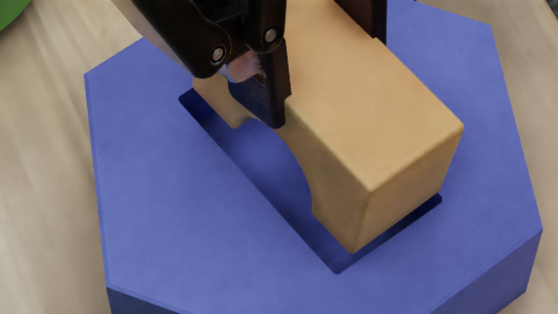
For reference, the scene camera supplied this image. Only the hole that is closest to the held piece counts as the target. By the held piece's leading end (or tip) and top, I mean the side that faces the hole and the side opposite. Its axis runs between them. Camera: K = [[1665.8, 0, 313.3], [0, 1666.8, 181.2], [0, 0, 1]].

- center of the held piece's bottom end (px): (314, 139)
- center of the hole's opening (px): (307, 148)
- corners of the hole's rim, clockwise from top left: (174, 98), (280, 30), (444, 200), (337, 277)
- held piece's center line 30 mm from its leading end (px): (327, 87)
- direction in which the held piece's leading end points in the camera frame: [-0.13, 0.49, 0.86]
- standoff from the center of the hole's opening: 6 mm
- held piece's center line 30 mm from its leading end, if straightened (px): (315, 85)
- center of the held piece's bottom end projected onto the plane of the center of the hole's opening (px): (314, 149)
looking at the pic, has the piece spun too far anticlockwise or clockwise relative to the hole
anticlockwise
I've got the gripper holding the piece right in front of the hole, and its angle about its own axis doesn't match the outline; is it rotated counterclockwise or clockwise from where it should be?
It's rotated 3° counterclockwise from where it should be.
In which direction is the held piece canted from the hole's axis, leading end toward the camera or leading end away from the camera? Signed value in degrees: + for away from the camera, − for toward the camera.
0
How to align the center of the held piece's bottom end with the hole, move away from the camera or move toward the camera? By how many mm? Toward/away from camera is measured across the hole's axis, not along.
0 mm
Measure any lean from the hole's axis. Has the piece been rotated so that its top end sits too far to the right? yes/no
yes
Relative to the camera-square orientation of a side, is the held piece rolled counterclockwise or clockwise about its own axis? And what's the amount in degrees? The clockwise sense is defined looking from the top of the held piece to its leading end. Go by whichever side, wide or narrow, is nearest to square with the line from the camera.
clockwise, 36°
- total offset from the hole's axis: 2 mm
